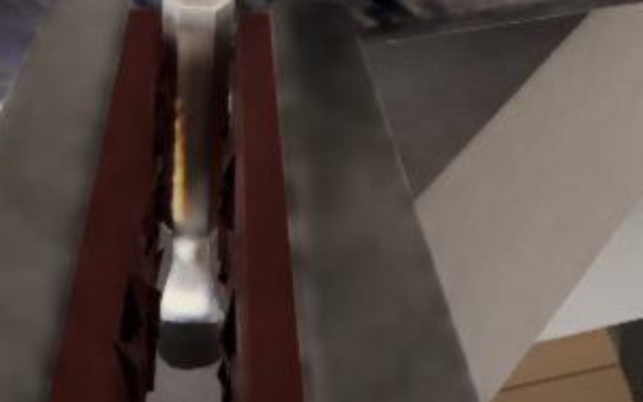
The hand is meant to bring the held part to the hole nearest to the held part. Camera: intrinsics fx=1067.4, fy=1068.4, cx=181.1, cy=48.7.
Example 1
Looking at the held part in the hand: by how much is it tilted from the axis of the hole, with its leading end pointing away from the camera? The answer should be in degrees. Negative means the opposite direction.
-3
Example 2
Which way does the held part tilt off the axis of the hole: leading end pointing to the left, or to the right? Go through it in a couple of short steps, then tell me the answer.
Leading end at (189, 319)
20 mm back along its center line: (196, 93)
If it were straight, that would be at (130, 113)
The difference has a component of 68.8 px to the right
At about 14.96 px/mm, that's 68.8 / 14.96 = 4.6 mm
Its back end leans asin(4.6 / 20) = 13° that way, so its leading end points to the left
So: left
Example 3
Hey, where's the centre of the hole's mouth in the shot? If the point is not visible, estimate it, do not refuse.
(194, 336)
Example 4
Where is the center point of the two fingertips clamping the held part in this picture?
(196, 114)
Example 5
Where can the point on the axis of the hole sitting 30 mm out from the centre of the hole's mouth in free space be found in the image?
(101, 11)
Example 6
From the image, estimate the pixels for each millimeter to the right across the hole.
13.0
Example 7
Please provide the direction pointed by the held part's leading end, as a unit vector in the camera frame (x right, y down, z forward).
[-0.02, 0.88, 0.47]
